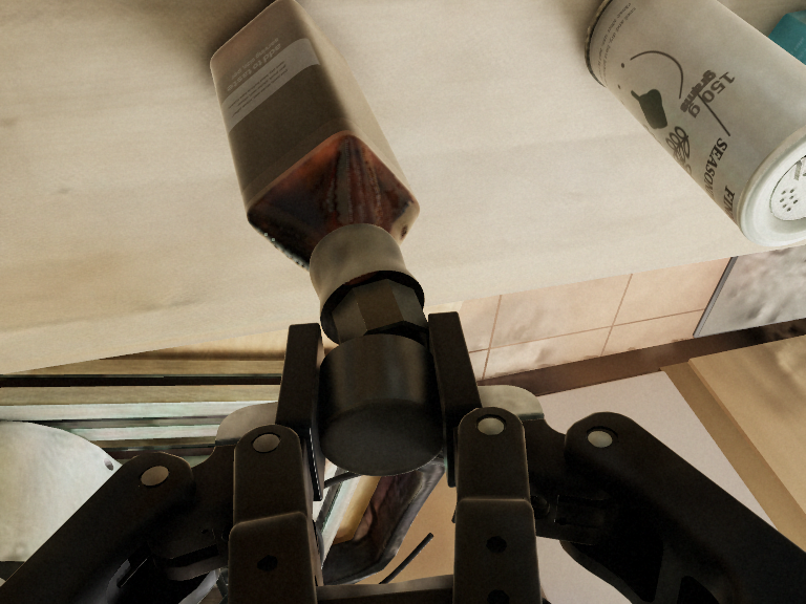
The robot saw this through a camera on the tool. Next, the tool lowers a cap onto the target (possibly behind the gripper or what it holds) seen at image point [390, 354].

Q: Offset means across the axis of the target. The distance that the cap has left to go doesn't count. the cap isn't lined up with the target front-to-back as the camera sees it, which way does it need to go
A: back, away from the camera
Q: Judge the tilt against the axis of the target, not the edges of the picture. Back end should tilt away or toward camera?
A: away
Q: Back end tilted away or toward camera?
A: toward
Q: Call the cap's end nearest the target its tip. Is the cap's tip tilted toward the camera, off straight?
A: No.
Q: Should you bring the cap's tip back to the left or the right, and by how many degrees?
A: The left, 12°
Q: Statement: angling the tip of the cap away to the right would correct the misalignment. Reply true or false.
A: false
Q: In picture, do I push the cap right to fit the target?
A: Yes
